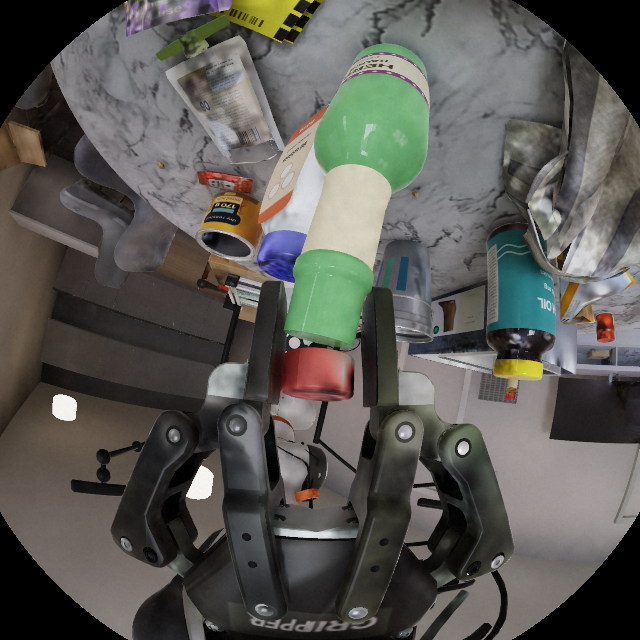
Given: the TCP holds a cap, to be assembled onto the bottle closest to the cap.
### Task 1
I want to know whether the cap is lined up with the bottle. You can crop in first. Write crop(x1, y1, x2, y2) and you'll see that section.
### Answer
crop(250, 300, 380, 430)
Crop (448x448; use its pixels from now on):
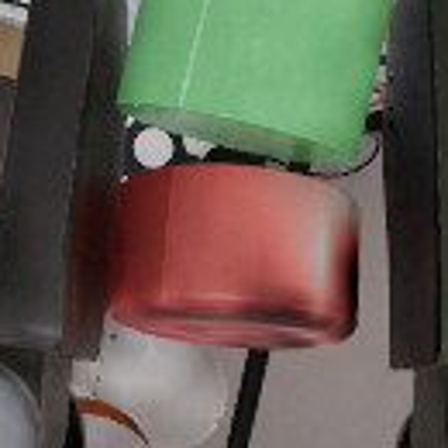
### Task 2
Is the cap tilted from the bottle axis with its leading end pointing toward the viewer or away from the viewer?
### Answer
Away
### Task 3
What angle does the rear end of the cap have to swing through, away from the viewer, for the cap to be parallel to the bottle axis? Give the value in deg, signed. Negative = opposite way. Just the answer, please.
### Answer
15
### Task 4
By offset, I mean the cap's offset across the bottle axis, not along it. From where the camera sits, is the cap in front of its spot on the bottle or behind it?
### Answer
behind
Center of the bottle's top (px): (234, 138)
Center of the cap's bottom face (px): (239, 205)
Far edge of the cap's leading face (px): (234, 236)
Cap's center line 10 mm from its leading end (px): (230, 302)
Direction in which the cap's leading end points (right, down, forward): [0.08, -0.89, 0.44]
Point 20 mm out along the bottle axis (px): (184, 365)
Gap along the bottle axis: 5.0 mm
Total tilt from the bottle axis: 17°
